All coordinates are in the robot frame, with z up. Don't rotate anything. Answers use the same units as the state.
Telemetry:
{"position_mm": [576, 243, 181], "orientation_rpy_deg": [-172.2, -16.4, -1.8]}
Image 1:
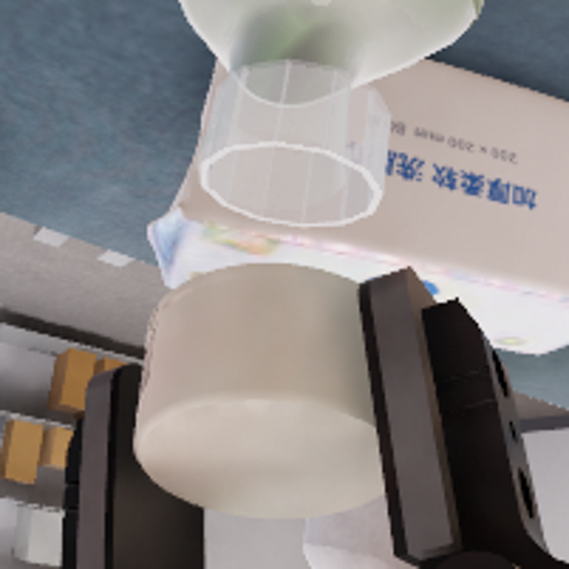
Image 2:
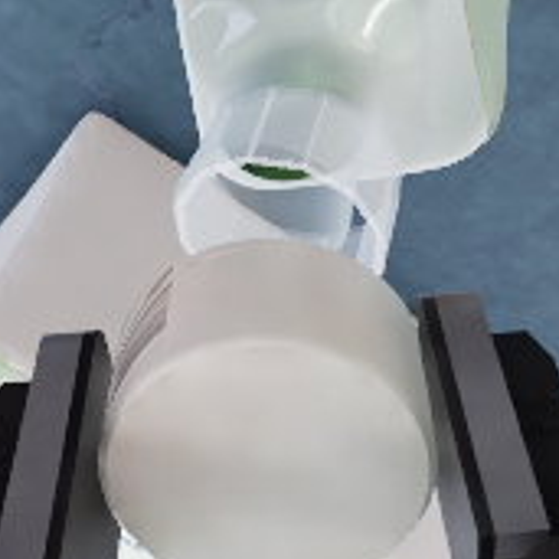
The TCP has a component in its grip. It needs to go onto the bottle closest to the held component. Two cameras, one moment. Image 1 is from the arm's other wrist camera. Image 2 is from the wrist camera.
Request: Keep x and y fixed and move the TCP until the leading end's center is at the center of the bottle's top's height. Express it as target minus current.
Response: [0, 0, -32]
